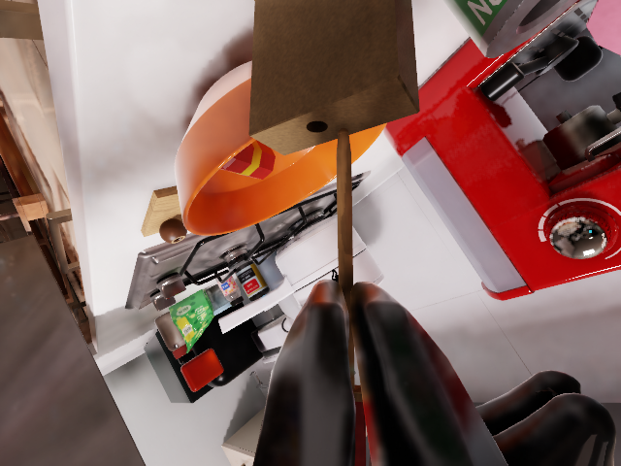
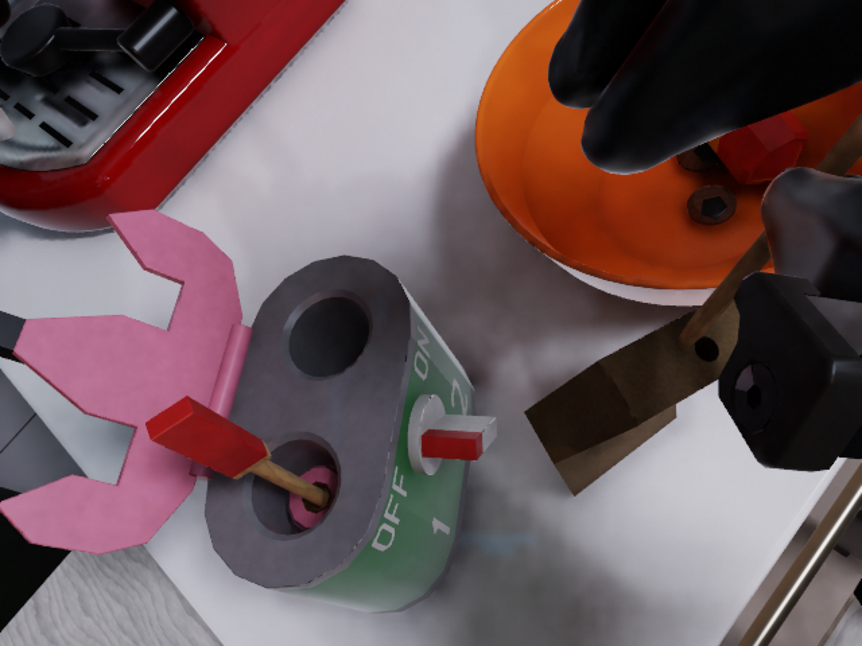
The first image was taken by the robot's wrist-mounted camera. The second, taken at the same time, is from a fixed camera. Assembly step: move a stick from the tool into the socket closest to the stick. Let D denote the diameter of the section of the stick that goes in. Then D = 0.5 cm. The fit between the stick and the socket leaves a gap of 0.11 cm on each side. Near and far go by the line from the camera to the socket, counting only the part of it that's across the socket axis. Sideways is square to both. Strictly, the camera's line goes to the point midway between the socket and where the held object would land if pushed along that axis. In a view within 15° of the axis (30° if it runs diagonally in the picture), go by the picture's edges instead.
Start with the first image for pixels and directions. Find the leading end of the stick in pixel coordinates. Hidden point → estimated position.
(343, 127)
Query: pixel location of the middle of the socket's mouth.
(317, 126)
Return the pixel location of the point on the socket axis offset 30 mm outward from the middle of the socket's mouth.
(317, 215)
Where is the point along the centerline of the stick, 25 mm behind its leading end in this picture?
(344, 205)
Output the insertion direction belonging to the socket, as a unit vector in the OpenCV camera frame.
[0.00, -0.98, 0.19]
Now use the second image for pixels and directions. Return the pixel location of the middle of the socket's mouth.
(706, 349)
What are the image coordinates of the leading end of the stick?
(680, 347)
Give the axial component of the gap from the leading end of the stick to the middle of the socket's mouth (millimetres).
1.1
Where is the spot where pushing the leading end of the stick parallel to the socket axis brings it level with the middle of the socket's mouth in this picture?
(678, 348)
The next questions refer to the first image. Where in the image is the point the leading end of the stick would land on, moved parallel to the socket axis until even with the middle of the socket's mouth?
(343, 124)
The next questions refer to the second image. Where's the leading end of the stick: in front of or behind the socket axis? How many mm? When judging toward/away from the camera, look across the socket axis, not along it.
7.7 mm in front
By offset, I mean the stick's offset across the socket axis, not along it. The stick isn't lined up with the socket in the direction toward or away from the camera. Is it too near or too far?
Too near
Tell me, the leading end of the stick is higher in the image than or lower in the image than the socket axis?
Higher
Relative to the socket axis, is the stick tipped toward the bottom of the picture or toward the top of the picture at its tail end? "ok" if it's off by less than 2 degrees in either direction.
Up
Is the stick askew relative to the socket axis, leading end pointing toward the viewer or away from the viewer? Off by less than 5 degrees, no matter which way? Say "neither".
Toward
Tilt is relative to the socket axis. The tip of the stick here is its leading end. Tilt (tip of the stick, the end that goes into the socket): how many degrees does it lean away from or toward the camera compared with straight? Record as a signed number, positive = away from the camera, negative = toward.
-8°
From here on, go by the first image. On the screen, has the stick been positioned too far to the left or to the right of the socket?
It has been positioned too far to the right.
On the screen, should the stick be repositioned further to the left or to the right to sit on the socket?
It should be repositioned further to the left.
